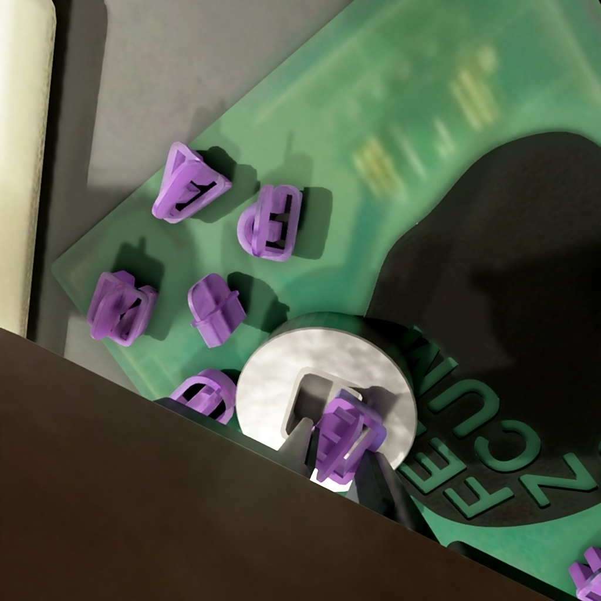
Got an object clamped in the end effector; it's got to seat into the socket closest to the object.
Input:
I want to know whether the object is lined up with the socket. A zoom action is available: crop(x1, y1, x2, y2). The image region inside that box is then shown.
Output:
crop(270, 320, 470, 520)
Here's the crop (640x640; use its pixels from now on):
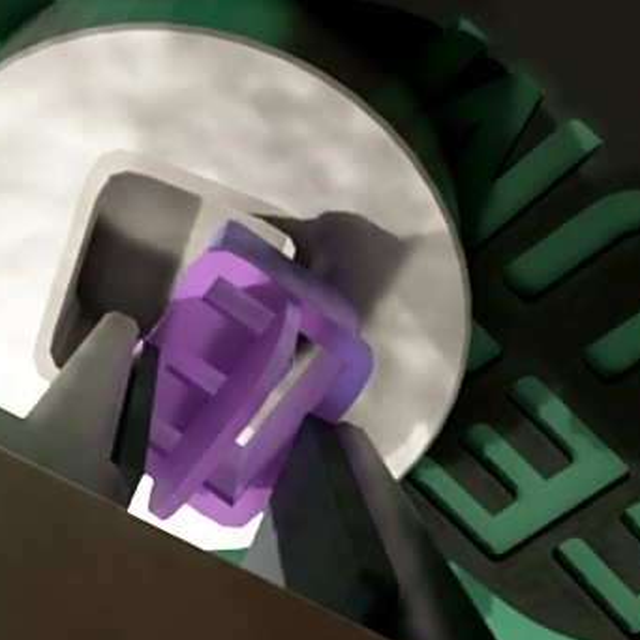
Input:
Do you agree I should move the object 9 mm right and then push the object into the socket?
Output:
Not yet. That move goes the wrong way. Swing the object's rear end 4° to the far side, pivoting on its leading end. Roll it 14° counterclockwise, as seen from its rear end. Shift the object 9 mm left. Then guide it straight in.
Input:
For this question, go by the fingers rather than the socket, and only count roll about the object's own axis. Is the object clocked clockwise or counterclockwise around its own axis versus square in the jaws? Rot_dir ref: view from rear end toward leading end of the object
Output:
clockwise
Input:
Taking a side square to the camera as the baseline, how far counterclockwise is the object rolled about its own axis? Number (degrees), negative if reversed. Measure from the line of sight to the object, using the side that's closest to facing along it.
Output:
-23
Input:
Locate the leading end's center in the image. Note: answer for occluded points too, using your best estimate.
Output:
x=236, y=338
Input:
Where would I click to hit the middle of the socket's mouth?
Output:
x=165, y=303
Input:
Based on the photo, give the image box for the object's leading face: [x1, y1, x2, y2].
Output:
[115, 214, 365, 459]
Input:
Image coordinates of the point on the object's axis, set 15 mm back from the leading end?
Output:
x=221, y=411
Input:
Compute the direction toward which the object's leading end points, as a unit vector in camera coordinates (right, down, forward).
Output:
[0.21, -0.18, 0.96]
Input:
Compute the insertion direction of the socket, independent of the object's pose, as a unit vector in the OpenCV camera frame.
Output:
[0.21, -0.25, 0.94]
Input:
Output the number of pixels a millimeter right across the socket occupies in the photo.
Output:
8.6
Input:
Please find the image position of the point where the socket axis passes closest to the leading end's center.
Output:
x=160, y=319
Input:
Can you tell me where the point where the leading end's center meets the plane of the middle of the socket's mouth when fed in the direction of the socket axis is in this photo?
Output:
x=240, y=322
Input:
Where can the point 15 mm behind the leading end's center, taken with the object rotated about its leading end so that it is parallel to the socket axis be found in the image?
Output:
x=221, y=421
